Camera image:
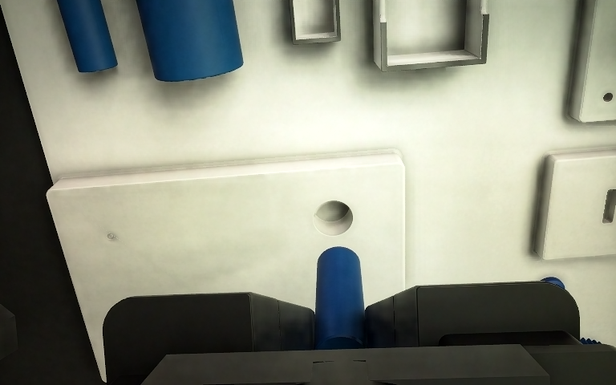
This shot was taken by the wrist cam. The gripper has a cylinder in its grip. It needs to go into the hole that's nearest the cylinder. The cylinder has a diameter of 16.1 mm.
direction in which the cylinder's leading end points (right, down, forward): [0.04, -0.43, 0.90]
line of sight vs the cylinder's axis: 33 degrees
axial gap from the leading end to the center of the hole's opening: 33 mm

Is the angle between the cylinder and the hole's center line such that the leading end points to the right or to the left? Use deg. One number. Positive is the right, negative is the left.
4
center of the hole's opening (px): (333, 218)

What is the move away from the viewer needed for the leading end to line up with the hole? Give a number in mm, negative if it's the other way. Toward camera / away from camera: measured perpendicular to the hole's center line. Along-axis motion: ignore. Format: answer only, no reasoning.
-2

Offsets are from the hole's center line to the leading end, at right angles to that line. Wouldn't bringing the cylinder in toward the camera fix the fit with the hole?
Yes
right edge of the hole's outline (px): (352, 215)
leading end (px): (338, 264)
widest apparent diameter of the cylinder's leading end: 43 px
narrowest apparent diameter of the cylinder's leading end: 36 px

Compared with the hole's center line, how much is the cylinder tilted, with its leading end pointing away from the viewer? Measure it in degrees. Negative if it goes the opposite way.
-1

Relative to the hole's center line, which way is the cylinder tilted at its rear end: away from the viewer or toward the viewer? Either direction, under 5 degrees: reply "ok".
ok
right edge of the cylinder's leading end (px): (360, 261)
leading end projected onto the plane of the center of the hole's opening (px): (332, 223)
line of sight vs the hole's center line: 27 degrees
